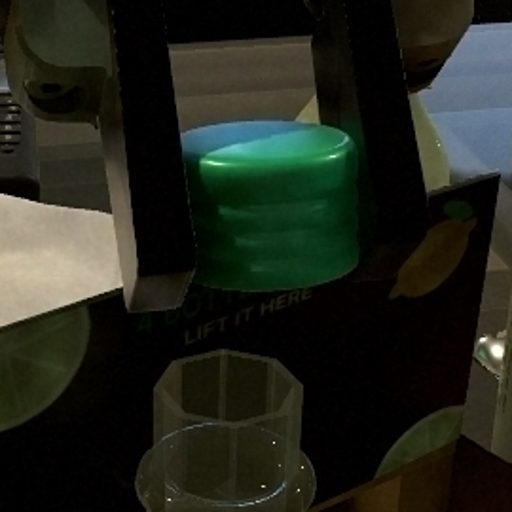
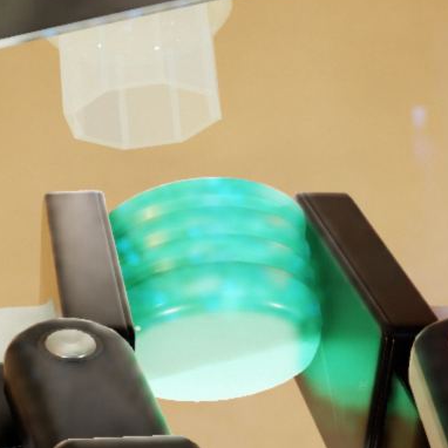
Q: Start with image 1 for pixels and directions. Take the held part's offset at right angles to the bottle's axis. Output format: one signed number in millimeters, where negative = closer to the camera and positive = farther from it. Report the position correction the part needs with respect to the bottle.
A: -4
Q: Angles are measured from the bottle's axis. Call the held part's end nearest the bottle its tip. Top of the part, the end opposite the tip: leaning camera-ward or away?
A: Away
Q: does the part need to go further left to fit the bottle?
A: yes
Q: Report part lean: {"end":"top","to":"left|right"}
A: {"end":"top","to":"left"}
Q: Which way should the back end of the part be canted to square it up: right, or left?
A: It should be canted right.
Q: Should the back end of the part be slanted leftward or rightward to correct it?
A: It should be slanted rightward.
